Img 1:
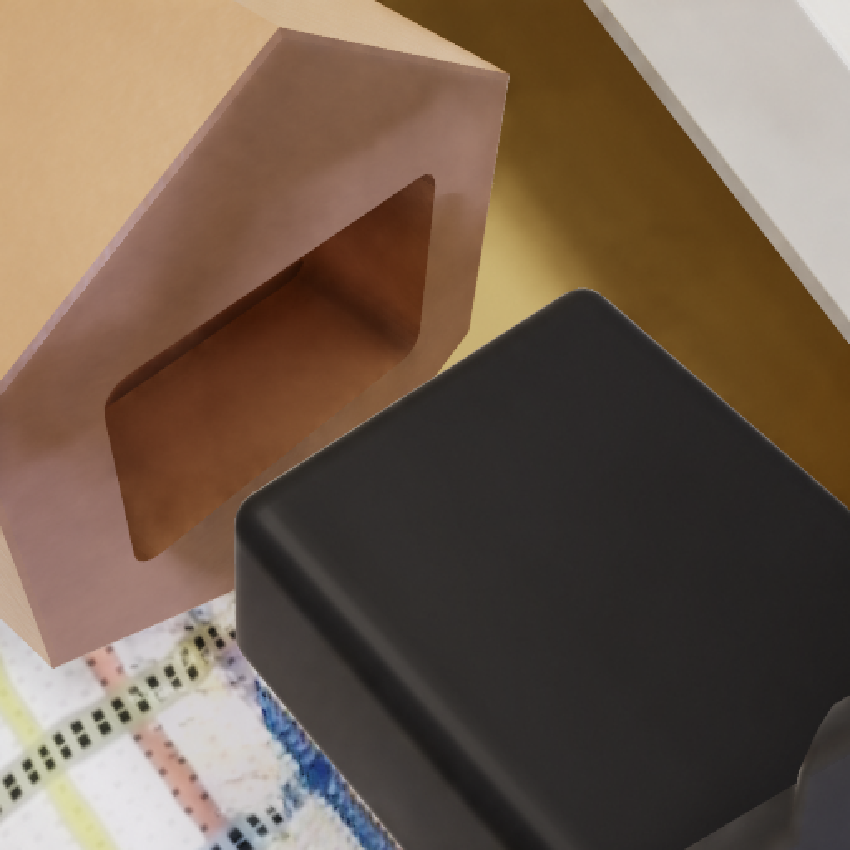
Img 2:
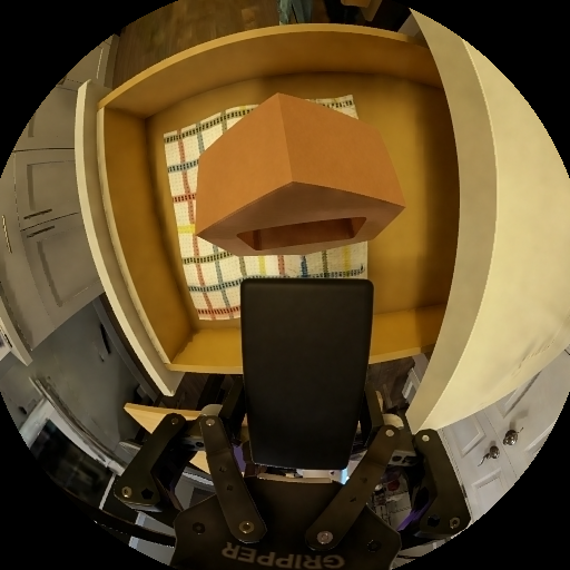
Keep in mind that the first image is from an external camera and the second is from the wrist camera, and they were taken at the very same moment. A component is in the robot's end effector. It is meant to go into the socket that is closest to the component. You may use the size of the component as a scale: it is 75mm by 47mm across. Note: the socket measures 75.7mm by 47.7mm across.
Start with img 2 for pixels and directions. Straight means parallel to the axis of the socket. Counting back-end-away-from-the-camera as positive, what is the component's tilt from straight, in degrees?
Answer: 5 degrees
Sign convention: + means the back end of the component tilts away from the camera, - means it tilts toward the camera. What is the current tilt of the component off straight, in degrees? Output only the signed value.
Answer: +5
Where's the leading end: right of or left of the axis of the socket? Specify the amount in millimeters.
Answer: left, 0.4 mm
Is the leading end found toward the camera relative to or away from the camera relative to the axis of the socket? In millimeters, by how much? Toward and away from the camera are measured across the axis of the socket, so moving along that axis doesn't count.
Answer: away, 0.7 mm
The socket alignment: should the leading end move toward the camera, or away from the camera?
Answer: toward
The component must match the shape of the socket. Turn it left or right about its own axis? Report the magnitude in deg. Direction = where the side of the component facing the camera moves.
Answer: right, 1°
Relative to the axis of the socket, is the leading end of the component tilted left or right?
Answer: right
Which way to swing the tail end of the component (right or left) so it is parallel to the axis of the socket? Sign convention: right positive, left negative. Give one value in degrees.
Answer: 7
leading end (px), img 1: [404, 456]
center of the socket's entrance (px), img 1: [288, 366]
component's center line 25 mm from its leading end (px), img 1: [505, 560]
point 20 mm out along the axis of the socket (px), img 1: [372, 427]
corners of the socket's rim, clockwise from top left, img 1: [99, 394], [437, 164], [417, 348], [137, 571]
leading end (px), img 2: [307, 277]
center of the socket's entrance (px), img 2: [302, 235]
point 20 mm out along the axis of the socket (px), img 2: [306, 265]
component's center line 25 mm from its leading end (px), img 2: [307, 317]
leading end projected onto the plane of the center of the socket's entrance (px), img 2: [302, 235]
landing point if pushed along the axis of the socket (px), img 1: [287, 370]
